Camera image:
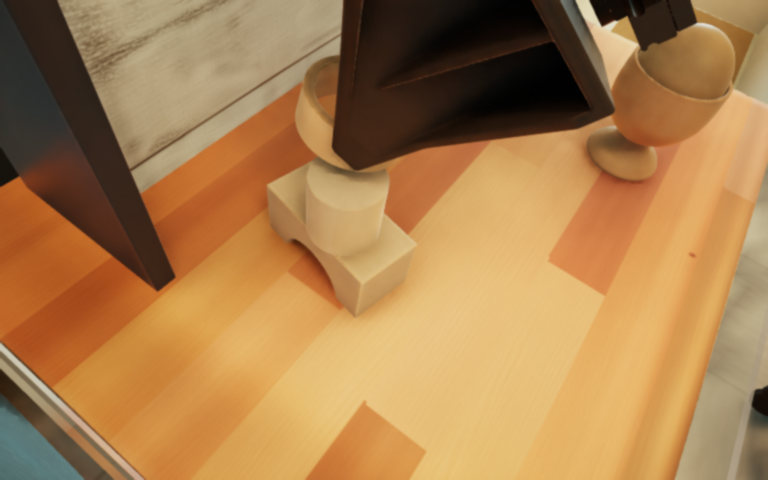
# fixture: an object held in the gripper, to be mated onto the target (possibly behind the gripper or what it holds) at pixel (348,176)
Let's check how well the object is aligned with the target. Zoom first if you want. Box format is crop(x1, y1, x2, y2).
crop(250, 50, 460, 260)
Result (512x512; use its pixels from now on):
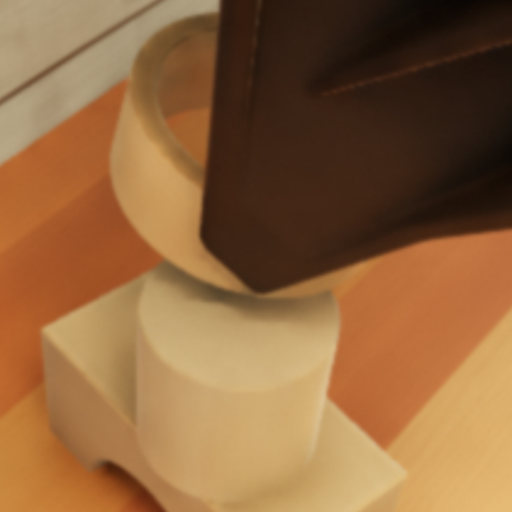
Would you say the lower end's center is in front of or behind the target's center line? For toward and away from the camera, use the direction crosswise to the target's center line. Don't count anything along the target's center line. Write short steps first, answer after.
Lower end at [247, 190], target at [239, 309]
Gap along the axis ≈ 7.0 mm
Pushed straight on, it lands at [244, 225]
Its miss has a component of 83.5 px away from the viewer
Scale that way ≈ 4.95 px/mm
Offset = 83.5 / 4.95 = 16.9 mm
Final answer: Behind
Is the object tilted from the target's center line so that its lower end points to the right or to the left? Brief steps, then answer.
Lower end at [247, 190]
10 mm back along its center line: [267, 140]
If it were straight, that would be at [253, 135]
The difference has a component of 14.0 px to the right
At about 7.25 px/mm, that's 14.0 / 7.25 = 1.9 mm
Its upper end leans asin(1.9 / 10) = 11° that way, so its lower end points to the left
Final answer: Left
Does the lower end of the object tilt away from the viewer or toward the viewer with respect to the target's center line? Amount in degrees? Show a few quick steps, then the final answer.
Lower end at [247, 190]
10 mm back along its center line: [267, 140]
If it were straight, that would be at [253, 135]
The difference has a component of 1.2 px toward the viewer
At about 4.76 px/mm, that's 1.2 / 4.76 = 0.3 mm
Its upper end leans asin(0.3 / 10) = 2° that way, so its lower end points away from the viewer
Final answer: Away, 2°
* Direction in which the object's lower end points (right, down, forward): [-0.32, 0.52, 0.79]
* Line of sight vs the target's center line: 43°
